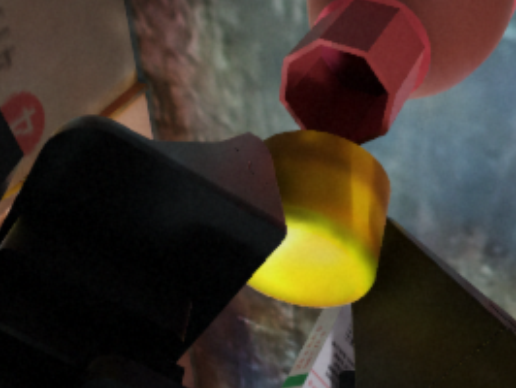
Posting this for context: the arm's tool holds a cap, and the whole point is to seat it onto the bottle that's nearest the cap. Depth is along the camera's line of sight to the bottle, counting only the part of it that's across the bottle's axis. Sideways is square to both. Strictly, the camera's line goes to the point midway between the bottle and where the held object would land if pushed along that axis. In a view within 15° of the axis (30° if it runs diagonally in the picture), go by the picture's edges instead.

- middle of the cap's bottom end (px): (318, 176)
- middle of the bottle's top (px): (334, 96)
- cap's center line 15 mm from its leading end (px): (304, 225)
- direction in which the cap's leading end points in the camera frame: [0.29, -0.73, 0.61]
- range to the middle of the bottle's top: 14.8 cm
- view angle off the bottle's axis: 37 degrees
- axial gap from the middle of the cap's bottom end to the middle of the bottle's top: 7 mm
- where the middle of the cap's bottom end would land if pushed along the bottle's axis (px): (330, 159)
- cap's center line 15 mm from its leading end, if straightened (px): (292, 215)
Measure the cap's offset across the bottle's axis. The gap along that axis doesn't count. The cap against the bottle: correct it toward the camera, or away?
toward the camera
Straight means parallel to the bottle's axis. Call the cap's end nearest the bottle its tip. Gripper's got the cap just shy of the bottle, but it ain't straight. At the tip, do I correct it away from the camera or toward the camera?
Away
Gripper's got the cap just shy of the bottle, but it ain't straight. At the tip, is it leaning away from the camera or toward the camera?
Toward
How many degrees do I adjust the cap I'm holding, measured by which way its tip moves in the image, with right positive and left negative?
14°
